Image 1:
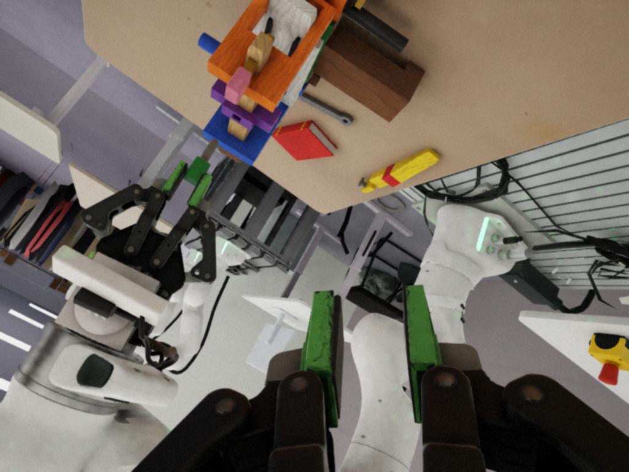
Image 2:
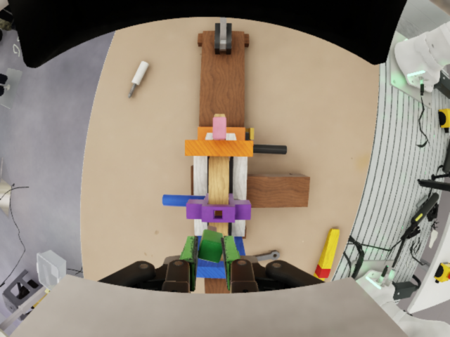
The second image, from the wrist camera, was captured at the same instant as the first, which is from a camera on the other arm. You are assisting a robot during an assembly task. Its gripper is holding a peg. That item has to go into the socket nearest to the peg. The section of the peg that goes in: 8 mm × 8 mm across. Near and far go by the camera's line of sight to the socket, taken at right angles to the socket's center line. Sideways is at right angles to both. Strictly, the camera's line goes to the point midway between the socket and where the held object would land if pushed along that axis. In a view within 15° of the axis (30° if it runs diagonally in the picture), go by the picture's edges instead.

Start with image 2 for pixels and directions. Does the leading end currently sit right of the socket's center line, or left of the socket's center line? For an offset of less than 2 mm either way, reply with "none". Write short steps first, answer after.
Leading end at (211, 228), socket at (218, 214)
Gap along the axis ≈ 32.4 mm
Pushed straight in, it lands at (213, 217)
Its miss has a component of 4.8 px left
Scale that way ≈ 0.94 px/mm
Offset = 4.8 / 0.94 = 5.1 mm
=> left
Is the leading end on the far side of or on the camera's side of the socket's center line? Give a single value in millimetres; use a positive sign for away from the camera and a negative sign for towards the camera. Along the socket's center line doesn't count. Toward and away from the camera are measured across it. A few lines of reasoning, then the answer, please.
Image 2: leading end at (211, 228), socket at (218, 214)
Image 1: leading end at (215, 140), socket at (236, 117)
Let g be the gap along the axis, d the offset away from image 2's camera, and s the offset to the right in image 2
s ≈ -5.1 mm
In image 2 it looks 13.4 mm out along the axis: 0.31 g + 0.95 d + 0.03 s = 13.4
In image 1 it looks 30.9 mm out along the axis: 0.9 g + 0.43 d - 0.02 s = 30.9
Solving: g = 32.5 mm, d = 3.7 mm
=> 3.7
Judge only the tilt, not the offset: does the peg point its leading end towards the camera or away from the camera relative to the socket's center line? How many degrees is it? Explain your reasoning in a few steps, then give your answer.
If it were straight, the peg would be seen about 22° from end-on
It's seen about 19° from end-on
Its back end leans 22 - 19 = 3° towards the camera, so its leading end points away from the camera
=> 3° away
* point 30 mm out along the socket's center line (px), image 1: (221, 140)
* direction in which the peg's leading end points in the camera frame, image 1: [0.39, -0.85, 0.35]
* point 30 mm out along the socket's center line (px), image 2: (217, 224)
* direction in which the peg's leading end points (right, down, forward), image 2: [-0.06, -0.04, 1.00]
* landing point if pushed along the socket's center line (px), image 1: (231, 116)
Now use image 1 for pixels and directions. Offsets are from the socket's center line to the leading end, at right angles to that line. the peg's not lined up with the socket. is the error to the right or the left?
to the left
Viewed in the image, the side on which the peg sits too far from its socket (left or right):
Left
